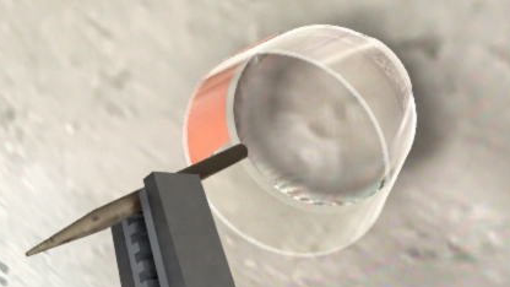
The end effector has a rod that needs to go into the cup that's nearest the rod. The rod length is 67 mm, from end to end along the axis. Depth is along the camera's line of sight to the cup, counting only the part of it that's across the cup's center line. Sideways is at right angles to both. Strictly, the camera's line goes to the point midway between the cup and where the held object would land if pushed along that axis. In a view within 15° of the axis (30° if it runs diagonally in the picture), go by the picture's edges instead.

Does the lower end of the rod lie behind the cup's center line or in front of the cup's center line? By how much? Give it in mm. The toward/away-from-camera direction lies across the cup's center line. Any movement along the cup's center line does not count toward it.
behind, 5.7 mm

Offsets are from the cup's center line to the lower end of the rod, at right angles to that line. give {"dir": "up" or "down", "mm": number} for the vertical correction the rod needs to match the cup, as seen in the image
{"dir": "down", "mm": 7.8}

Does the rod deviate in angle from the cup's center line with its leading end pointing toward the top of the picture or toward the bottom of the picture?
down

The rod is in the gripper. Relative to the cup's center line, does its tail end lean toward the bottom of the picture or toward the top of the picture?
up
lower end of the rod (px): [241, 151]
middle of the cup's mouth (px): [276, 159]
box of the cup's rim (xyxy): [186, 54, 383, 254]
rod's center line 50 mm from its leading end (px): [102, 217]
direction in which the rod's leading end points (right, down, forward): [0.53, -0.22, 0.82]
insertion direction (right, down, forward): [0.45, -0.34, 0.83]
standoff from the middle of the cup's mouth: 1.5 mm
